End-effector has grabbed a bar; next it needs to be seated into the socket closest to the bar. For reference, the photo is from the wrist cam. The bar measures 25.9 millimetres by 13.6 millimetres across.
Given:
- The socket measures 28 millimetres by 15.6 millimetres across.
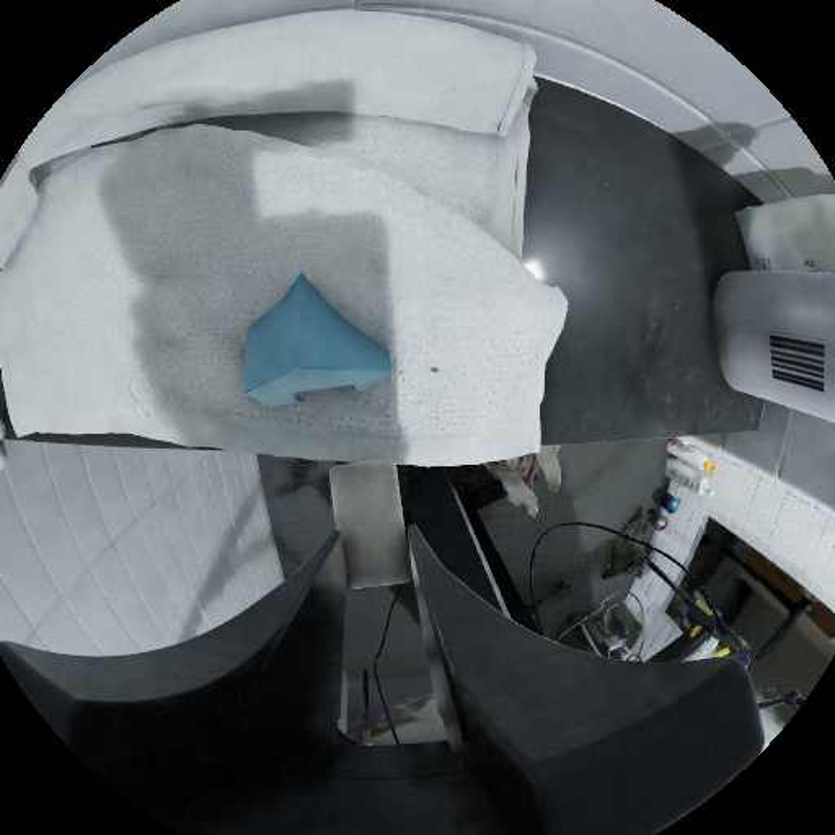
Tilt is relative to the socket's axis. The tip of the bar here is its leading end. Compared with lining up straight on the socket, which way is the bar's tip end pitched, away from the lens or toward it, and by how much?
Away from the lens, 3°
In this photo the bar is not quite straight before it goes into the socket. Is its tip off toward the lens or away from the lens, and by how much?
Away from the lens, 3°
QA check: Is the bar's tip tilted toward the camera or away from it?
The tip is tilted 3° away from the camera.
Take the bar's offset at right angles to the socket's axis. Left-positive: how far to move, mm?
12.7 mm
